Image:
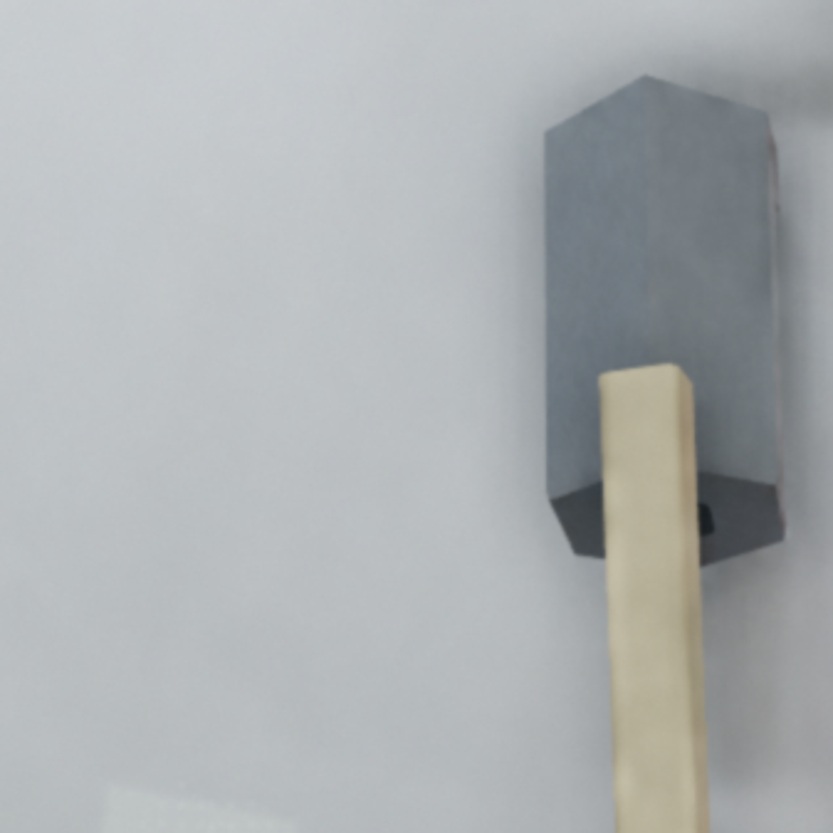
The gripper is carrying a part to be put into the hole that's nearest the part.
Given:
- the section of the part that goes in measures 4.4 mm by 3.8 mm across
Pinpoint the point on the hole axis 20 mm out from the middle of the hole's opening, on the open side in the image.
(676, 816)
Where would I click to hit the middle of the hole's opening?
(670, 521)
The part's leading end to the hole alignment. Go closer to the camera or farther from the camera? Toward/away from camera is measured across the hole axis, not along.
Farther
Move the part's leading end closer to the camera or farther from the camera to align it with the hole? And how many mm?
Farther, 19.6 mm
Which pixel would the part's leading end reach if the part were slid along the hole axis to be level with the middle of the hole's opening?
(646, 360)
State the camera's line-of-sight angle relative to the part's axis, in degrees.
69°
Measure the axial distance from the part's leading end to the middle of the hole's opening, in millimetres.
1.2 mm
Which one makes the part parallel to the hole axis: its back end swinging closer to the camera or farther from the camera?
Closer
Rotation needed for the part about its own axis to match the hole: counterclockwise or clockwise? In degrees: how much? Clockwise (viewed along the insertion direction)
Clockwise, 9°
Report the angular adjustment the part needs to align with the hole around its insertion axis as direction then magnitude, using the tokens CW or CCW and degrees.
CW 9
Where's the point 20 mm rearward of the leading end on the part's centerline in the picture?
(660, 758)
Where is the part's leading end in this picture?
(646, 381)
